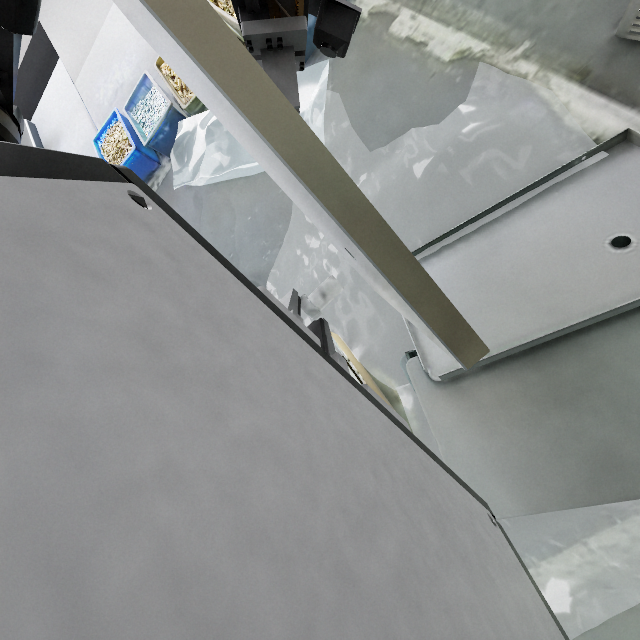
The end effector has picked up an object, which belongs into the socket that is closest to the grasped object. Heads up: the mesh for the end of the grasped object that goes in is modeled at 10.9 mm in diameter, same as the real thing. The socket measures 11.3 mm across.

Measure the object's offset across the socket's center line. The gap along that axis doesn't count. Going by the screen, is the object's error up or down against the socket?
The error is down on the screen.
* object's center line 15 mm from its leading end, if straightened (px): x=319, y=299
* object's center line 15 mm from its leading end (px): x=318, y=299
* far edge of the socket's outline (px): x=351, y=255
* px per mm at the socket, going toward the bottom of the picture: 1.8
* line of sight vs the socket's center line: 86 degrees
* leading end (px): x=338, y=281
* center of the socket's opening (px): x=351, y=254
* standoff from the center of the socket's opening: 15.0 mm
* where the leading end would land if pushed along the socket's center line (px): x=357, y=262
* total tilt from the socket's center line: 2 degrees
